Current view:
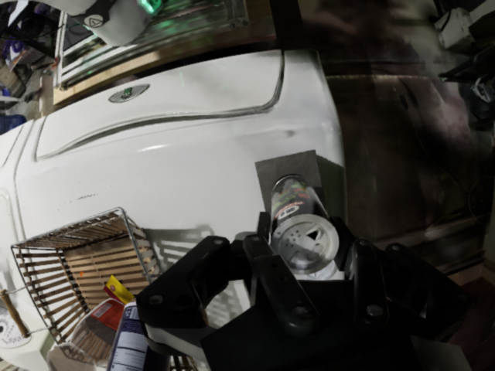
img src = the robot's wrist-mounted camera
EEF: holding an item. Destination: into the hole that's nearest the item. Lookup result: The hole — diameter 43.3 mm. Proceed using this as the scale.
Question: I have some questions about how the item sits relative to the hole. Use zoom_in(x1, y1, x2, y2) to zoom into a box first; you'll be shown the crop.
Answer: zoom_in(240, 150, 360, 270)
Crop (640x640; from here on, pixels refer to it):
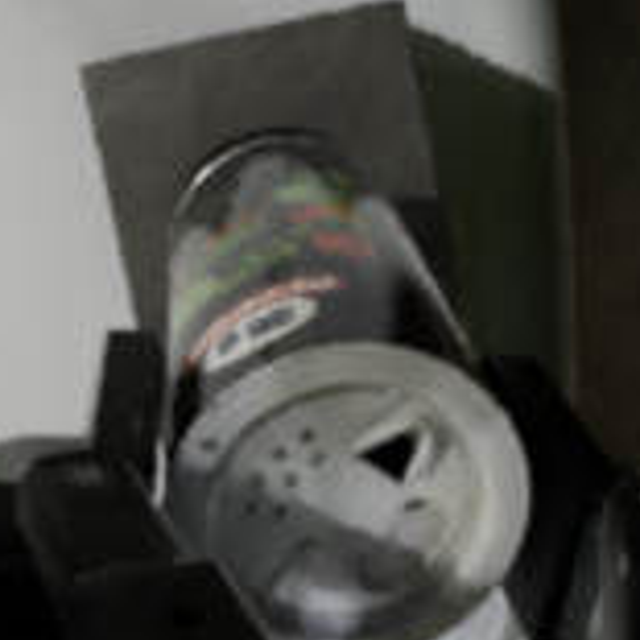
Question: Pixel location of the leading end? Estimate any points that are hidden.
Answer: (284, 249)
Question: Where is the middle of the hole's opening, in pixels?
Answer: (280, 239)
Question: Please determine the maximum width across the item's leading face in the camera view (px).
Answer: 233
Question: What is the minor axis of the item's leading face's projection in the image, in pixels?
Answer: 220
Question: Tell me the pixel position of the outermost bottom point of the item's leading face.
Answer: (279, 357)
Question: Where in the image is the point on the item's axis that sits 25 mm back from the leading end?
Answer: (297, 300)
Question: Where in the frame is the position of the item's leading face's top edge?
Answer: (289, 134)
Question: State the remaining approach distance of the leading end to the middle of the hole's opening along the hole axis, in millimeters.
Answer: Can't tell exactly from nearly end-on: about 27 to 53 mm. A side view would settle it.
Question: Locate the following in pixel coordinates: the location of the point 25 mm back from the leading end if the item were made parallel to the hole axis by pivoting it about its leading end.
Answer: (292, 276)
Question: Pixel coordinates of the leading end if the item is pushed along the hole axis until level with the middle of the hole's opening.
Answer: (277, 222)
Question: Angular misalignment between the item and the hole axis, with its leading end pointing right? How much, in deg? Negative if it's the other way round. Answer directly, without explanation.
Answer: -2
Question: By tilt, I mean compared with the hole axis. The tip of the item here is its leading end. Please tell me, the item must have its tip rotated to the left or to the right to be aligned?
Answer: To the right.
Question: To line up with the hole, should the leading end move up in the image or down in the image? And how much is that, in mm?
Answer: 3.3 mm down
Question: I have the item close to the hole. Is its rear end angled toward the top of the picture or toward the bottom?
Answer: Bottom
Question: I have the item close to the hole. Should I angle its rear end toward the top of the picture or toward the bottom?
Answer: Top
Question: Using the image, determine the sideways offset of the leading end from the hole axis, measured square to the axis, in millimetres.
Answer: 3.3
